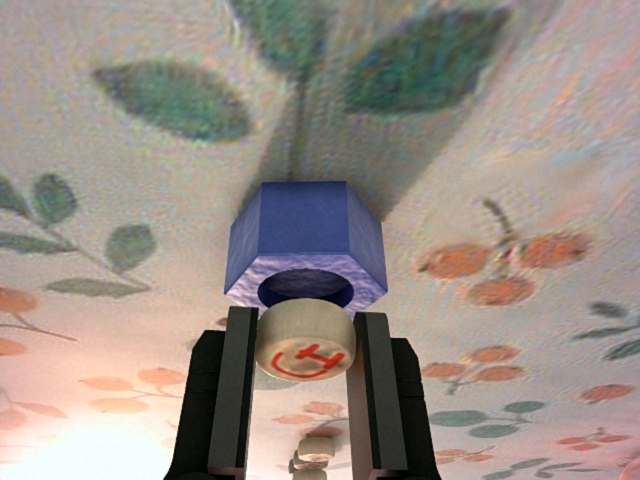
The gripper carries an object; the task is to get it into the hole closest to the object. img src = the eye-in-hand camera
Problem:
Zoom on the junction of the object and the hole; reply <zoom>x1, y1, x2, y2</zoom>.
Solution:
<zoom>180, 200, 400, 420</zoom>
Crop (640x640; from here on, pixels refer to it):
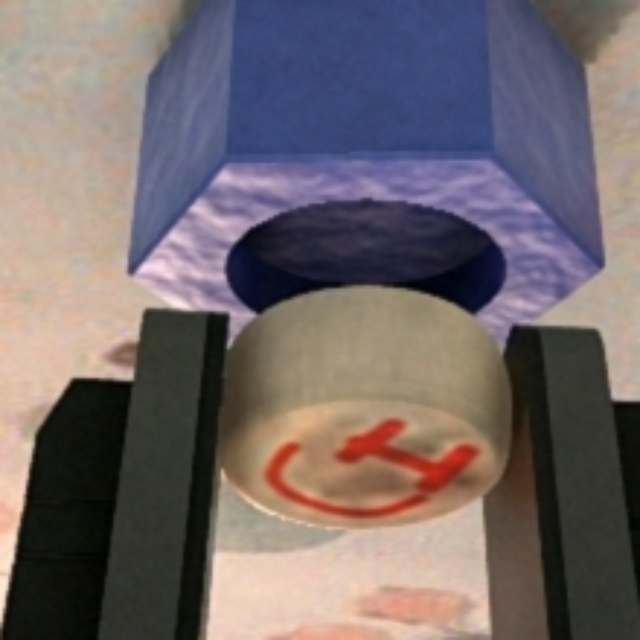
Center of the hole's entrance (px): (366, 274)
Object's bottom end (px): (364, 360)
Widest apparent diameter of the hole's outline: 282 px
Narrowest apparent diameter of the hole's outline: 139 px
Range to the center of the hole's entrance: 13.9 cm
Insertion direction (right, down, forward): [-0.01, -0.81, 0.58]
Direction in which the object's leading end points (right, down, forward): [-0.03, -0.75, 0.67]
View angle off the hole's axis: 60°
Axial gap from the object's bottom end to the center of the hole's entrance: 1.08 cm
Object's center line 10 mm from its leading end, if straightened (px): (363, 473)
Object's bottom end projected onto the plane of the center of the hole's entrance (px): (364, 249)
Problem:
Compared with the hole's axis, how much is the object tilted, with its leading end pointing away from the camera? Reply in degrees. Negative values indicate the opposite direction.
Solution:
6
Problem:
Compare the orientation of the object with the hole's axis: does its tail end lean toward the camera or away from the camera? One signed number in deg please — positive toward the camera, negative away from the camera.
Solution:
6
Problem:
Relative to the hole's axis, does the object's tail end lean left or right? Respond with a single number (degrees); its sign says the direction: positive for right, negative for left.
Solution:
1
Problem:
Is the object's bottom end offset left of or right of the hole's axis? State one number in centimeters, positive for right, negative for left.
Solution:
-0.02
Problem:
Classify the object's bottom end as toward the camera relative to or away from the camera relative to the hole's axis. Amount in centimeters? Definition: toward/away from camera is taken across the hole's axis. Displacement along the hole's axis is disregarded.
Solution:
0.45 cm toward
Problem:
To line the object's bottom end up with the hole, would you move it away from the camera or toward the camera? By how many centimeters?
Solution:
0.45 cm away
